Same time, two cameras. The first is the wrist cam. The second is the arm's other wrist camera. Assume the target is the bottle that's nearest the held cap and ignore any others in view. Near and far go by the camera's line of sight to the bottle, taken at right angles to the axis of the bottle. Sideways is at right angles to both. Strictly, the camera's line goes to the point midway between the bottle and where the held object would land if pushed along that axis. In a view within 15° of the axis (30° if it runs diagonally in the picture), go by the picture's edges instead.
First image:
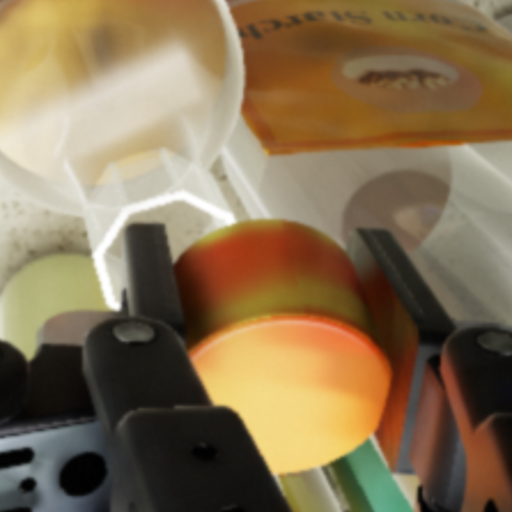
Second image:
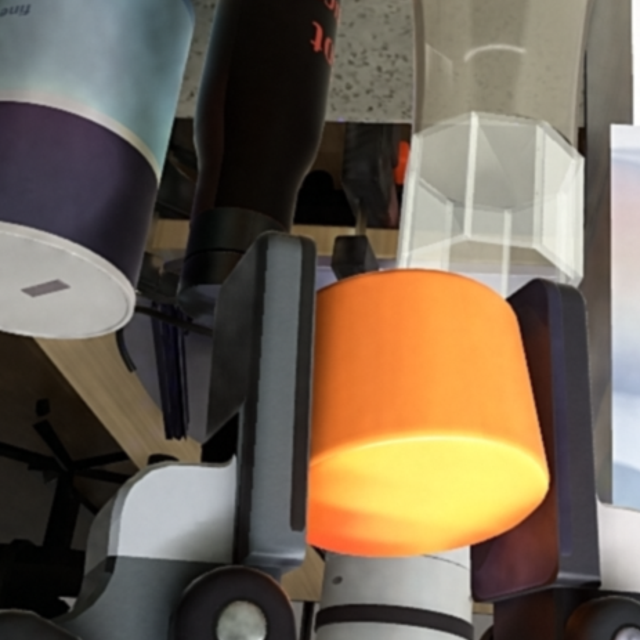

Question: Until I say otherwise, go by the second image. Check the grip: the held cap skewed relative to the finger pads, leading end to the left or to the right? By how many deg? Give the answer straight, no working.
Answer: 0°
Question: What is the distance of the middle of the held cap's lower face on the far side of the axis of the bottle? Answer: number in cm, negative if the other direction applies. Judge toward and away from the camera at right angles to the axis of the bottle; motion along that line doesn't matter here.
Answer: -0.49
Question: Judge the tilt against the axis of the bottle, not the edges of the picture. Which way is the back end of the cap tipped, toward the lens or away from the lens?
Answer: Toward the lens
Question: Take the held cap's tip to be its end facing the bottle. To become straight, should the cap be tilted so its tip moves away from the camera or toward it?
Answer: It should be tilted so its tip moves toward the camera.
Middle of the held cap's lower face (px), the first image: [258, 295]
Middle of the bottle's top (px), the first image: [169, 261]
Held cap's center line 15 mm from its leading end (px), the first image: [271, 362]
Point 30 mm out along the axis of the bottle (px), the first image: [207, 361]
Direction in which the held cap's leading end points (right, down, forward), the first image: [0.02, -0.58, 0.82]
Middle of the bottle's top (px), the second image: [486, 283]
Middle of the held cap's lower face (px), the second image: [395, 338]
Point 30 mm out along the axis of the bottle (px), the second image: [474, 501]
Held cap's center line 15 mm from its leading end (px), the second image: [406, 445]
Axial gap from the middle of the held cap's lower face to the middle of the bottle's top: 1.14 cm
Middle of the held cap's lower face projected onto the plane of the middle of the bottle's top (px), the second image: [403, 259]
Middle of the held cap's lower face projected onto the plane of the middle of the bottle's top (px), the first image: [241, 261]
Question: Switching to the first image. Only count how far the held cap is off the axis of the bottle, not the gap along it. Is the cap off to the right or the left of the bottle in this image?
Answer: The right
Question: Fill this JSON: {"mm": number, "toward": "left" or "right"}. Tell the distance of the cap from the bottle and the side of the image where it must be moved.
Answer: {"mm": 10.8, "toward": "left"}
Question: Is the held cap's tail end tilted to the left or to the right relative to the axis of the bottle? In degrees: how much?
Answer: 10° left
